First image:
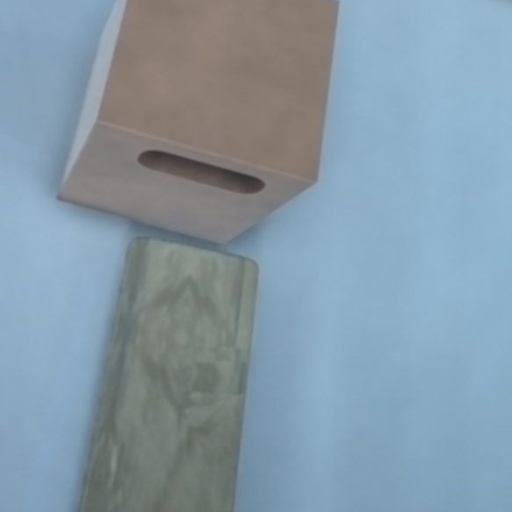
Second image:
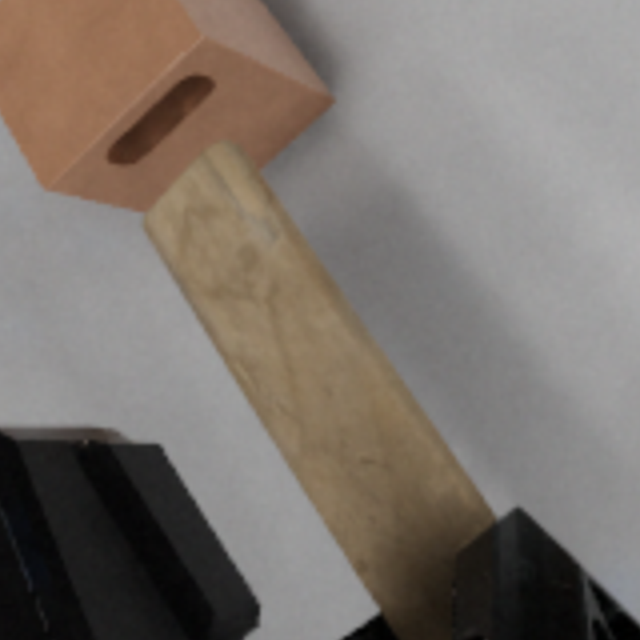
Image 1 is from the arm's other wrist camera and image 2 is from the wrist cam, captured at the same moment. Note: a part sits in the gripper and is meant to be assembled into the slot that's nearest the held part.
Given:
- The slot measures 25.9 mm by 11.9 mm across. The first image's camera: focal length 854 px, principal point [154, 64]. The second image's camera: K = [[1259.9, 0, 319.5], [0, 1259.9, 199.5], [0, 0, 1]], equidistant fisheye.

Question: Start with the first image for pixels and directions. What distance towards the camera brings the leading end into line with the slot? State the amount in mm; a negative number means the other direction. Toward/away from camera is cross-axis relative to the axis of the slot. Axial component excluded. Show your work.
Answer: The first image: leading end at [193, 253], slot at [201, 172]
The second image: leading end at [190, 184], slot at [160, 121]
Let g be the gap along the axis, d the offset away from the first image's camera, and s the offset to the right in the first image
s ≈ 1.4 mm
In the first image it looks 14.8 mm out along the axis: 0.94 g + 0.33 d = 14.8
In the second image it looks -1.9 mm across the axis (right is positive): 0.55 d + 0.84 s = -1.9
Solving: g = 17.7 mm, d = -5.6 mm
Answer: -5.6
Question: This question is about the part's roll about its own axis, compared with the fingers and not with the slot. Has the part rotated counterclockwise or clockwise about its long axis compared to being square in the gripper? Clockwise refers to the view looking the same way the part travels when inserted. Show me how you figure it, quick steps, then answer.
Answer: Across its leading end, its midline runs from [128, 239] to [257, 266]
Square in the fingers, that would run from [129, 237] to [255, 268]
So it's rolled about 6° counterclockwise
Answer: counterclockwise
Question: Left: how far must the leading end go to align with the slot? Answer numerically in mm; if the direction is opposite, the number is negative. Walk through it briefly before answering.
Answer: Leading end at [193, 253], slot at [201, 172]
Gap along the axis ≈ 17.6 mm
Pushed straight in, it lands at [209, 164]
Its miss has a component of 7.0 px right
Scale that way ≈ 5.09 px/mm
Offset = 7.0 / 5.09 = 1.4 mm
Answer: 1.4
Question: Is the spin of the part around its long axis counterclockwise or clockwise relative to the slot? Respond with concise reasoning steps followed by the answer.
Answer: Across its leading end, its midline runs from [128, 239] to [257, 266]
Matched to the slot, that would run from [130, 237] to [255, 268]
So it's rolled about 6° counterclockwise
Answer: counterclockwise
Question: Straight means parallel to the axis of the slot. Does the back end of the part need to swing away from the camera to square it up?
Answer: Yes
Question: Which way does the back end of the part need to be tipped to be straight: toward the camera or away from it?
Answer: The back end needs to be tipped away from the camera.
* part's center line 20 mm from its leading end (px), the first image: [176, 363]
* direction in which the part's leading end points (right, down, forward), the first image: [0.17, -0.85, 0.50]
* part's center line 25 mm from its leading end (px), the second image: [256, 288]
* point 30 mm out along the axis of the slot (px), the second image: [239, 239]
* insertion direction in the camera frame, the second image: [-0.54, -0.75, 0.38]
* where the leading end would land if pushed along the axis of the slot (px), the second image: [144, 115]
